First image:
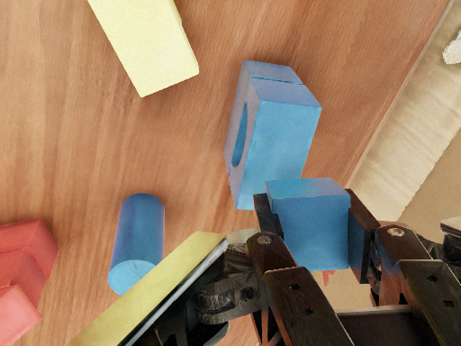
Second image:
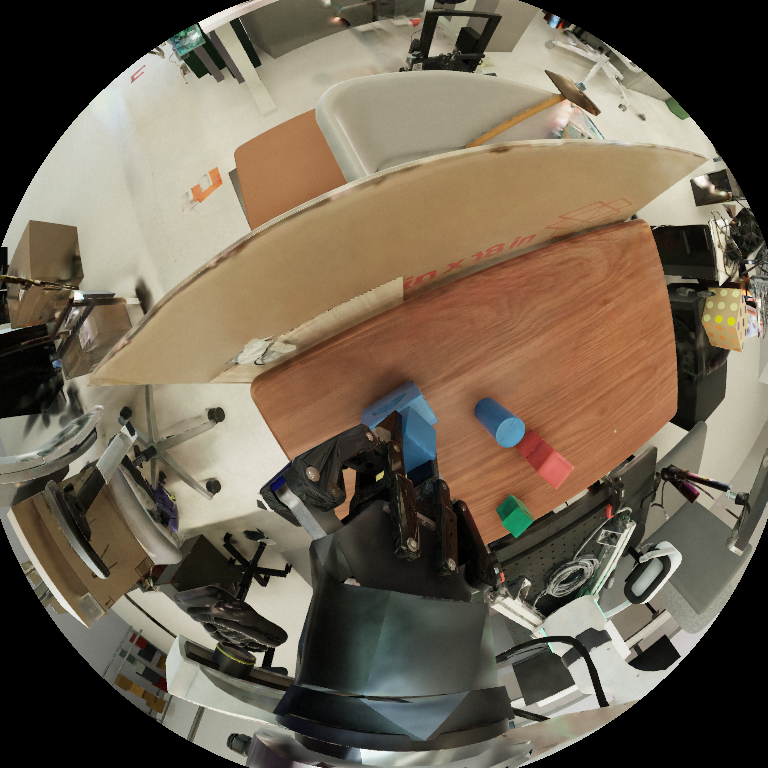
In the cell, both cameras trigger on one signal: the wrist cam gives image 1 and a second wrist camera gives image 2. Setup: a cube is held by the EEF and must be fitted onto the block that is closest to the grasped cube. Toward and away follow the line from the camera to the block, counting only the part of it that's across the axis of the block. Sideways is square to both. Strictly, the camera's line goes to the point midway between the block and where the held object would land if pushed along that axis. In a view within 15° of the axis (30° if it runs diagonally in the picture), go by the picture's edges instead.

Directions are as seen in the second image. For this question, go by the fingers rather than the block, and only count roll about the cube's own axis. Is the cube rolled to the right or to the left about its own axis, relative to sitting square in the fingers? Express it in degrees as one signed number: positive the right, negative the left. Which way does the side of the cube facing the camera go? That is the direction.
0.0
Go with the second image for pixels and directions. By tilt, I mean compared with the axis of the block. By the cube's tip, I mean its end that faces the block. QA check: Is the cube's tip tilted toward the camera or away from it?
The tip is tilted 14.9° toward the camera.
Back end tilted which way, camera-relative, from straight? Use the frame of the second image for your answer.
Away from the camera.
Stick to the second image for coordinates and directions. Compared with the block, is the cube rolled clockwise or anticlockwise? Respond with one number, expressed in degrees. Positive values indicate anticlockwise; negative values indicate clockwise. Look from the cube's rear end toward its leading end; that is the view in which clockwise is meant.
12.1
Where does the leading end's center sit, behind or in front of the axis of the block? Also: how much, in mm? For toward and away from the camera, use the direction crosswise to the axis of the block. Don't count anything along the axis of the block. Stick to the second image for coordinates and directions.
9.2 mm in front
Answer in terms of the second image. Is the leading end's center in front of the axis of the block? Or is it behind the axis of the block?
In front
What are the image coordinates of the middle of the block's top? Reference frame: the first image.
(276, 162)
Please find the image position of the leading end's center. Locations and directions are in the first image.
(298, 211)
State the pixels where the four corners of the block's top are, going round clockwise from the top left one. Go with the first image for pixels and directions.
(260, 99), (323, 107), (289, 214), (234, 210)
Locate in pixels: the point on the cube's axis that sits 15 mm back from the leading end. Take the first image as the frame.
(304, 222)
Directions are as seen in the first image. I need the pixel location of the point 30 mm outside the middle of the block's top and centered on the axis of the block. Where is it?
(291, 199)
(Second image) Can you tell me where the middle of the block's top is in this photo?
(399, 427)
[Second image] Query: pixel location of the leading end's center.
(408, 427)
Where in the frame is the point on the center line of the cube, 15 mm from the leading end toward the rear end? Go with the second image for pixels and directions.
(406, 442)
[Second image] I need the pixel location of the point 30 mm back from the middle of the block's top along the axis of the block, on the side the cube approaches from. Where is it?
(402, 443)
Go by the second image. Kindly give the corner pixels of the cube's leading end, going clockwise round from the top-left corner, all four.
(379, 425), (409, 404), (436, 429), (407, 448)
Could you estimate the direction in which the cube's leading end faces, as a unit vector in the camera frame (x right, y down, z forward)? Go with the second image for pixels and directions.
[0.16, -0.52, 0.84]
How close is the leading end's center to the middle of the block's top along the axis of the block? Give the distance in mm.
25.7 mm
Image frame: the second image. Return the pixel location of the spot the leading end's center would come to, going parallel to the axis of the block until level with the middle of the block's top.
(404, 415)
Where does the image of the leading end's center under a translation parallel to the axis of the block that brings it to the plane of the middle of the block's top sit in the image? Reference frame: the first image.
(284, 179)
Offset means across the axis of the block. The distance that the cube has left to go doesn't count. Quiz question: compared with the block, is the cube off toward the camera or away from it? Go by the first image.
Away from it
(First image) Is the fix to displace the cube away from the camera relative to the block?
No
